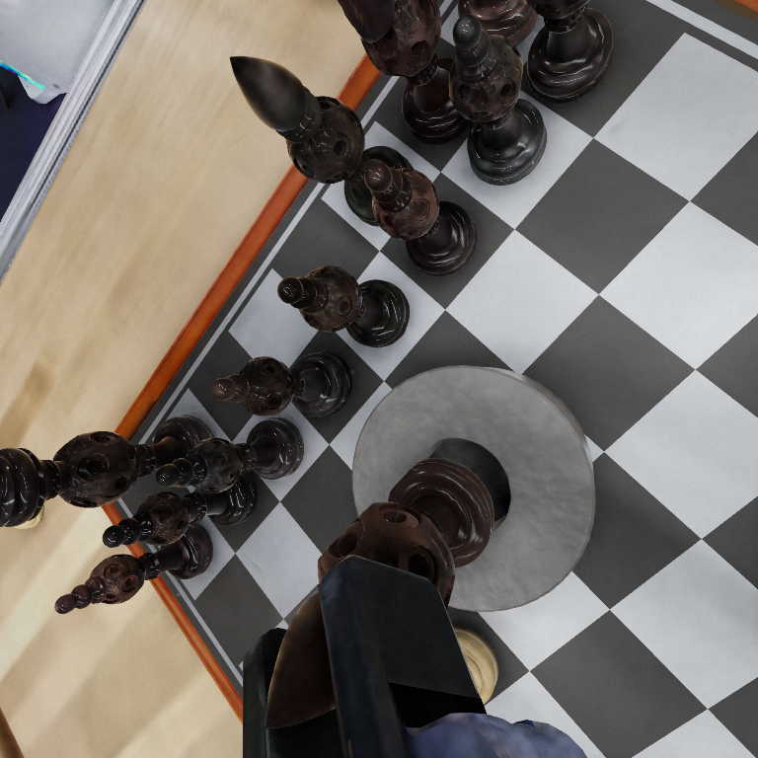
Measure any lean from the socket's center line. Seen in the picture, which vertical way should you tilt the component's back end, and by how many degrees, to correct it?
Up, 2°
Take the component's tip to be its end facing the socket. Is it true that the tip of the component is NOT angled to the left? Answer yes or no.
no
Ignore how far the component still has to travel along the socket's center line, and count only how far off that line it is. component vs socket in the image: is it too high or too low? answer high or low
low
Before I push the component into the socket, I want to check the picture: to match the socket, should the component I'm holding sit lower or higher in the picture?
higher
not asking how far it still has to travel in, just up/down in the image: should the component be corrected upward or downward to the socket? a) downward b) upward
b
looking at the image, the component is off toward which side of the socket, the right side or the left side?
the left side
